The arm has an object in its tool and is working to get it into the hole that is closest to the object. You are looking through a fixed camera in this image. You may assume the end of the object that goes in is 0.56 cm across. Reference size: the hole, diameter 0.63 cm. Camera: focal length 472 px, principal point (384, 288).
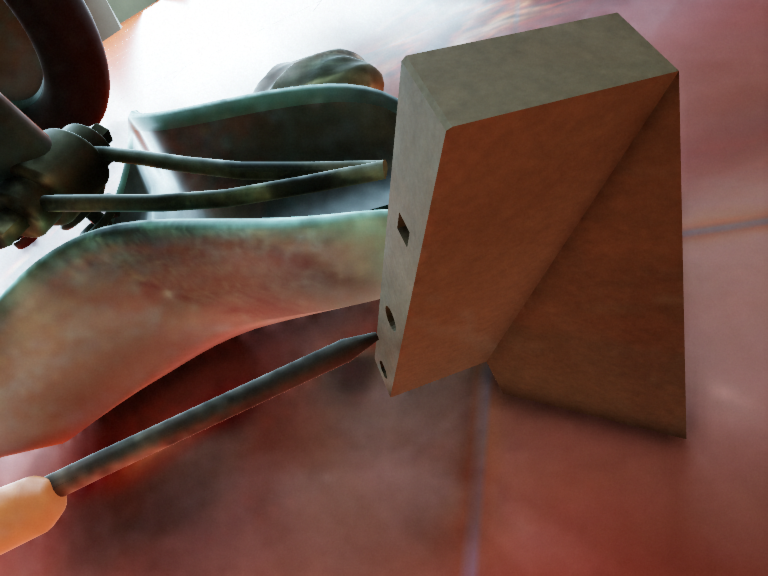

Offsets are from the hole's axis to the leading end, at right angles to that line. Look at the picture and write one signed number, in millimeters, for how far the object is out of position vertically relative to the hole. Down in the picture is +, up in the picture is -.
+3 mm
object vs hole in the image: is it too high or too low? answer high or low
low
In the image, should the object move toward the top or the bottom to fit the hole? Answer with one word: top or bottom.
top
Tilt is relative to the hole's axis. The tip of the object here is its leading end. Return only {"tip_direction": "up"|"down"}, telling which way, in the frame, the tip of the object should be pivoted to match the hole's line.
{"tip_direction": "down"}
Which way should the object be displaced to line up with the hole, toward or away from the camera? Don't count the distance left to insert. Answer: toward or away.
toward
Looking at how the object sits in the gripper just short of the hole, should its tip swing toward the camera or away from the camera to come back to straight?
Its tip should swing 5° away from the camera.
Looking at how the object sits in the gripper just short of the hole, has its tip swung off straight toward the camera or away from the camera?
Its tip has swung 5° toward the camera.
